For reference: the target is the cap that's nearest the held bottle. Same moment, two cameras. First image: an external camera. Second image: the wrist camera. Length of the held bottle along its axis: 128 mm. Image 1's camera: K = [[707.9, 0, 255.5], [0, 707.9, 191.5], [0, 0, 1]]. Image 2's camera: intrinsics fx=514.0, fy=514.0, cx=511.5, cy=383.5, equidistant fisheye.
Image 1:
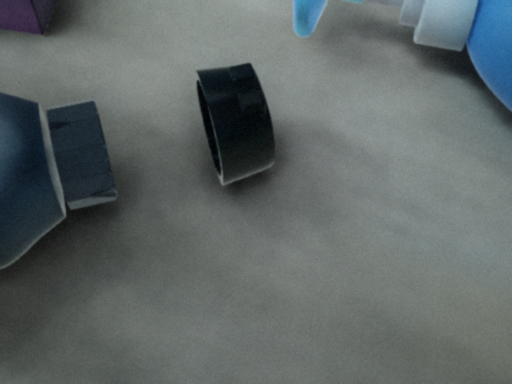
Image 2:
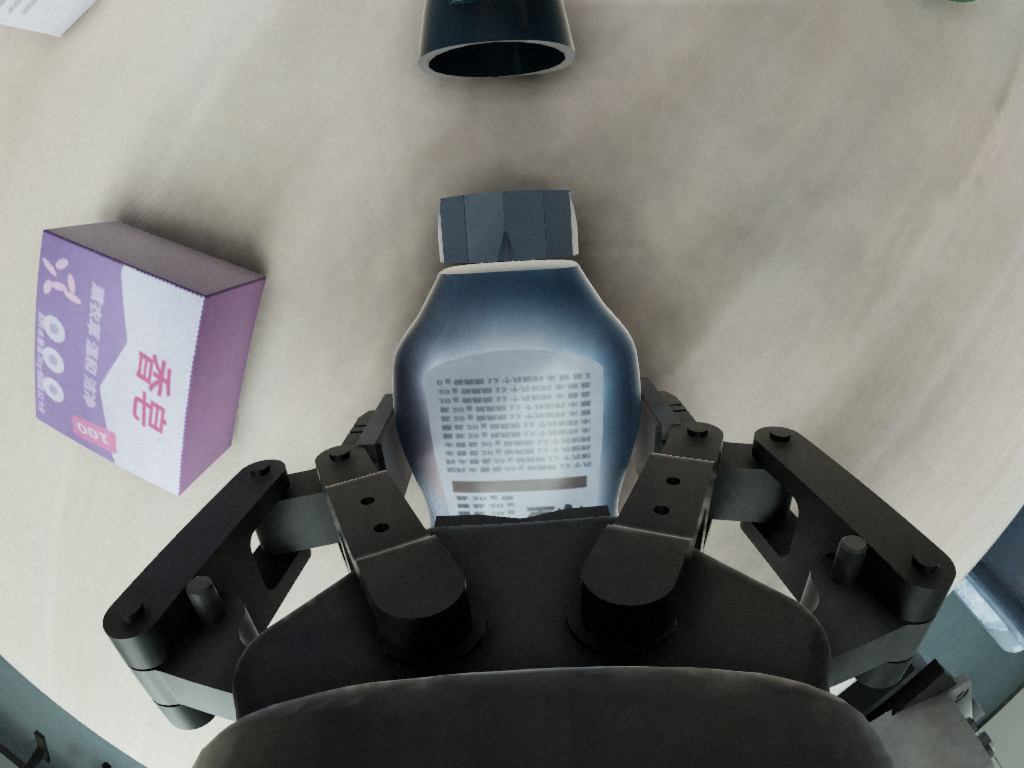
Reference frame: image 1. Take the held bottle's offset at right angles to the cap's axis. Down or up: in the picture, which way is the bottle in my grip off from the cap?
up

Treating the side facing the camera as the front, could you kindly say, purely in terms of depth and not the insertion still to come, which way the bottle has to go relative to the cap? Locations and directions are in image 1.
Toward the back

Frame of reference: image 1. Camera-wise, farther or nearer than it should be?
Nearer

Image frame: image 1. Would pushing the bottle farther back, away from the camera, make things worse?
No

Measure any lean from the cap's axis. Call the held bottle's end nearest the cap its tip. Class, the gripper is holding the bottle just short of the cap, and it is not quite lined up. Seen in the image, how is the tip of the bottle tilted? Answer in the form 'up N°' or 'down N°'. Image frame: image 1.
down 2°

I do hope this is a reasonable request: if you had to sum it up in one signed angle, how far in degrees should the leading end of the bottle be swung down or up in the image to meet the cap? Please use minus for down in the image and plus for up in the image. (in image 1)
+2°

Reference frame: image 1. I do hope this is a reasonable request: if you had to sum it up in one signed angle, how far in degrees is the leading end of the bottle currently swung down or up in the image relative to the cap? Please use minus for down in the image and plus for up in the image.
-2°

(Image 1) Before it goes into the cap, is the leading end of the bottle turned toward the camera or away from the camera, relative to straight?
away

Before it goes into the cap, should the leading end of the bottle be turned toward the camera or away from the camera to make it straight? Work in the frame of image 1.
toward
